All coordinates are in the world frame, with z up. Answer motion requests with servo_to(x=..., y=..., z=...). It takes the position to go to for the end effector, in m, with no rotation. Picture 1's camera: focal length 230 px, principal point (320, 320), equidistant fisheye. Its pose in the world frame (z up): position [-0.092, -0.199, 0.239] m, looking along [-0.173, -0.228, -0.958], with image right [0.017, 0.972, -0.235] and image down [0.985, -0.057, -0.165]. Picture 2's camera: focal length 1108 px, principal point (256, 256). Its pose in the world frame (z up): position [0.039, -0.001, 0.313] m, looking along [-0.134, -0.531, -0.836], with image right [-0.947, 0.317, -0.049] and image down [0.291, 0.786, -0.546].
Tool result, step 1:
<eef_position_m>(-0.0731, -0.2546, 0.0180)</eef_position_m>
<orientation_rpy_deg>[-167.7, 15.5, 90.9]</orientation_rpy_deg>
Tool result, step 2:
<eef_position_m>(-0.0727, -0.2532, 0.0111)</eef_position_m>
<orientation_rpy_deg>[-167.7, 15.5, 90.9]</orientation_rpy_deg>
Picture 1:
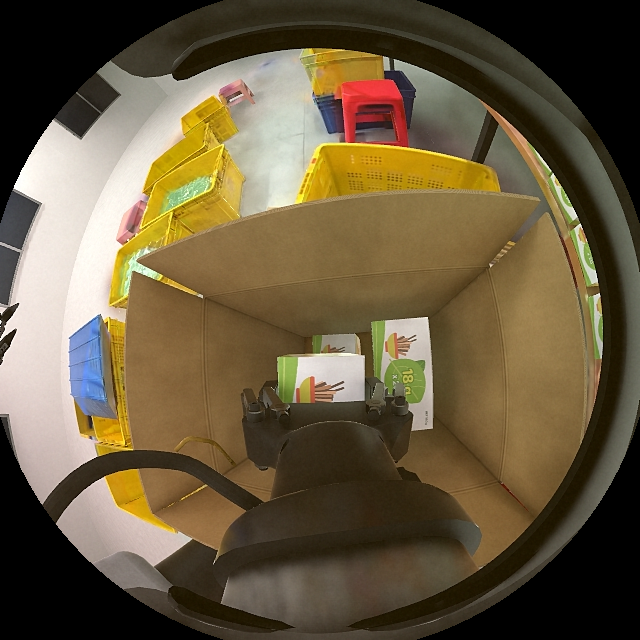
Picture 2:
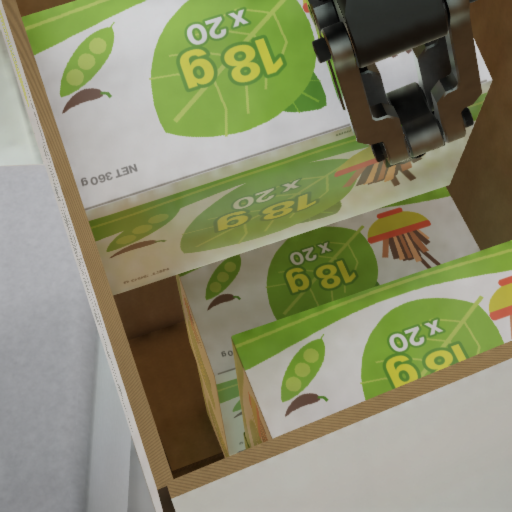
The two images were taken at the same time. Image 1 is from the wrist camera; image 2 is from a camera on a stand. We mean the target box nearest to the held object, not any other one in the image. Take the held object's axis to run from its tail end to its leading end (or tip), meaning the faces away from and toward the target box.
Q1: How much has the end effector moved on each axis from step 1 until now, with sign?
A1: (0.0004, 0.0014, -0.0069)

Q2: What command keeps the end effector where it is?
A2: servo_to(x=-0.0727, y=-0.2532, z=0.0111)
